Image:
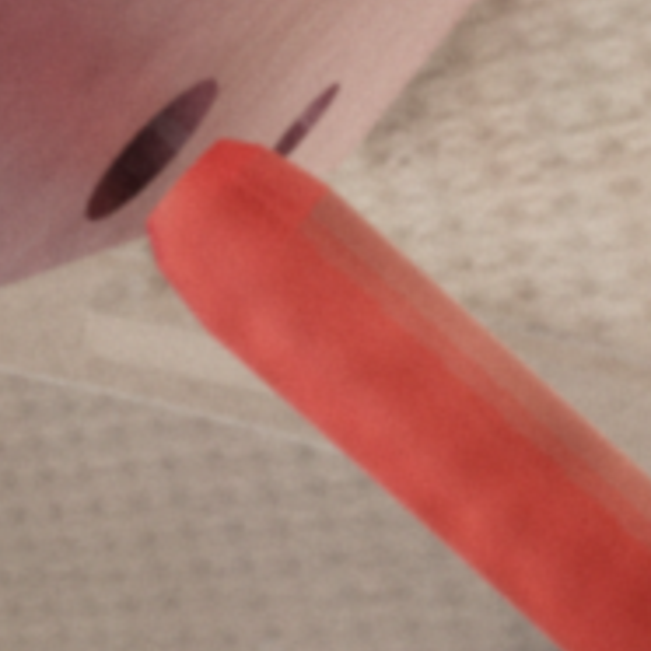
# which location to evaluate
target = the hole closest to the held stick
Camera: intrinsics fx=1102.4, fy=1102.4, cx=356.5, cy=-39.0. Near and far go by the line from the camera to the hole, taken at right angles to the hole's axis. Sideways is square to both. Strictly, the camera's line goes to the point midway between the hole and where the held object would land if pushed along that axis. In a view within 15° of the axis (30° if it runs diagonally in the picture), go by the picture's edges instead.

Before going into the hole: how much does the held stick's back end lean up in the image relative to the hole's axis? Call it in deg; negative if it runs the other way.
-1
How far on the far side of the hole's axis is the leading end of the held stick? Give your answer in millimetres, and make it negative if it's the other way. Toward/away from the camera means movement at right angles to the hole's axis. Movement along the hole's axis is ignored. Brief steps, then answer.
Leading end at (184, 179), hole at (154, 149)
Gap along the axis ≈ 4.4 mm
Pushed straight in, it lands at (145, 144)
Its miss has a component of 10.3 px toward the camera
Scale that way ≈ 2.9 px/mm
Offset = 10.3 / 2.9 = 3.6 mm
Answer: -3.6
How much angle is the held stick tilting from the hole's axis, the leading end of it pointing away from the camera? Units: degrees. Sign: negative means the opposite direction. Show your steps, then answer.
If it were straight, the held stick would be seen about 78° from end-on
It's seen about 85° from end-on
Its back end leans 85 - 78 = 7° away from the camera, so its leading end points toward the camera
Answer: -7
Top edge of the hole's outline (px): (217, 81)
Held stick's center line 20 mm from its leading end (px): (368, 351)
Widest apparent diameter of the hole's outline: 190 px
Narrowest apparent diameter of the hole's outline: 44 px
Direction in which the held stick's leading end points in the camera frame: [-0.74, -0.66, 0.10]
